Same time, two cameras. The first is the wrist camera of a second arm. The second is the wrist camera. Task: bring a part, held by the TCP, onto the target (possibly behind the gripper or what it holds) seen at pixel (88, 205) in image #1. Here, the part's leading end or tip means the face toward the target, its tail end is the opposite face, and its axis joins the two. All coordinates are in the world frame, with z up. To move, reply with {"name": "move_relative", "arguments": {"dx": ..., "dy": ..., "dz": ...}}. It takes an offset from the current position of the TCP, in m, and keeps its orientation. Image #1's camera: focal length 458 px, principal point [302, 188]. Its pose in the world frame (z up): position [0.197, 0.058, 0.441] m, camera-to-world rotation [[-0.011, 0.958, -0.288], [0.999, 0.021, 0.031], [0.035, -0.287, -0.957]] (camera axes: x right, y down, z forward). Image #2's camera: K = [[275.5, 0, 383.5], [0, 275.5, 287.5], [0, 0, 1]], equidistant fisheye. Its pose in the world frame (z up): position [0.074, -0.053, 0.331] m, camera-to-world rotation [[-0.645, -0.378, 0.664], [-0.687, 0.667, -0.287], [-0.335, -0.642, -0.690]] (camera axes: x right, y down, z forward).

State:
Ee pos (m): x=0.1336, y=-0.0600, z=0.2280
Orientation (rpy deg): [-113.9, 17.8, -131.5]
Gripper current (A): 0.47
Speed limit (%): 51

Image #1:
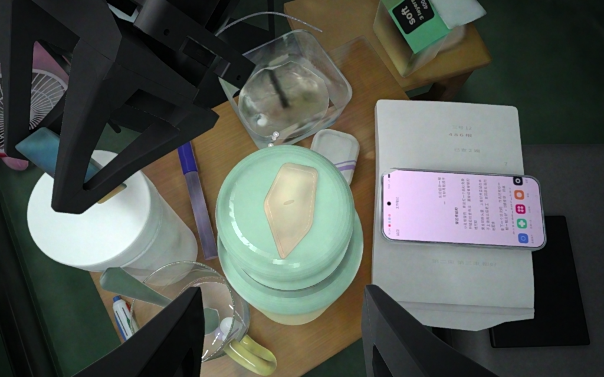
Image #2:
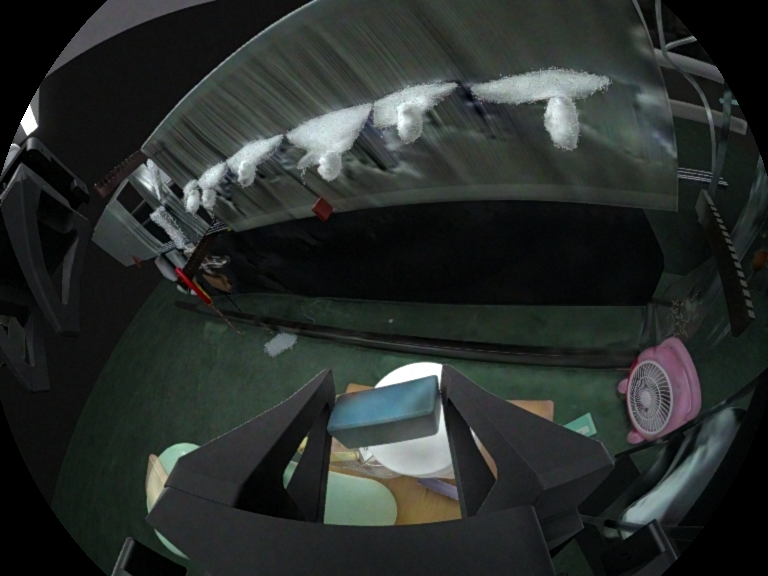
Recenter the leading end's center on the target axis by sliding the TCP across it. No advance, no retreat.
{"name": "move_relative", "arguments": {"dx": 0.0079, "dy": -0.0120, "dz": 0.0000}}

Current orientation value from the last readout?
[-113.9, 17.8, -131.5]
